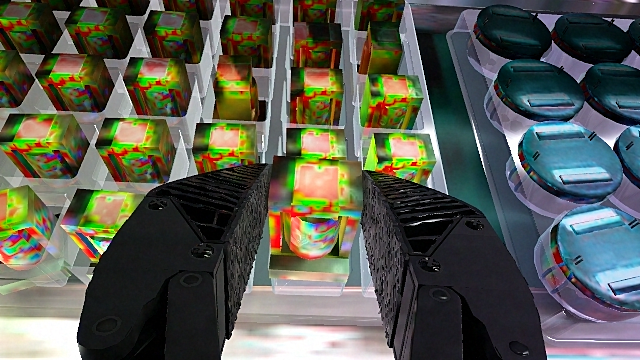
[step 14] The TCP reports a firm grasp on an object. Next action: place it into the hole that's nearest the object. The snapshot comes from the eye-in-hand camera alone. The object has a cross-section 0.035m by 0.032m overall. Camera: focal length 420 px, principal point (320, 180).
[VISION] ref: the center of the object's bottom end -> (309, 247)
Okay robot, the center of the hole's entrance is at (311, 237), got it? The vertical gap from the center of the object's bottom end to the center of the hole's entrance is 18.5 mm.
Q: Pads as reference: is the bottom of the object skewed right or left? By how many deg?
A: left, 1°
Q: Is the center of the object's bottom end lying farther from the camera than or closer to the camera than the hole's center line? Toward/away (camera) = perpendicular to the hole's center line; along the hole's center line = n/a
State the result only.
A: closer
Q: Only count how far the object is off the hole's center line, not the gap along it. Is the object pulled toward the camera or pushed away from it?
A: pulled
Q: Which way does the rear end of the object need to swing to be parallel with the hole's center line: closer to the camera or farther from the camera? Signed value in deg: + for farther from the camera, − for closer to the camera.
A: 0
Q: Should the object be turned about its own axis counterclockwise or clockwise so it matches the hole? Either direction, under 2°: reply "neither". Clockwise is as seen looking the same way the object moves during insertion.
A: neither
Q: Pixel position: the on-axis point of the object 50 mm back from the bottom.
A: (316, 183)
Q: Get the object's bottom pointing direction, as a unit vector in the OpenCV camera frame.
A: [-0.07, 0.58, 0.81]
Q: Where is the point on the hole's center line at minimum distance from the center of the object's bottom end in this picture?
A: (313, 218)
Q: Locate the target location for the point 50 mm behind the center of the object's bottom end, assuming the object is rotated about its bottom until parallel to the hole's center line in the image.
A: (316, 184)
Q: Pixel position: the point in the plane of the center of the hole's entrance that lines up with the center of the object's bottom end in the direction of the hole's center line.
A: (307, 264)
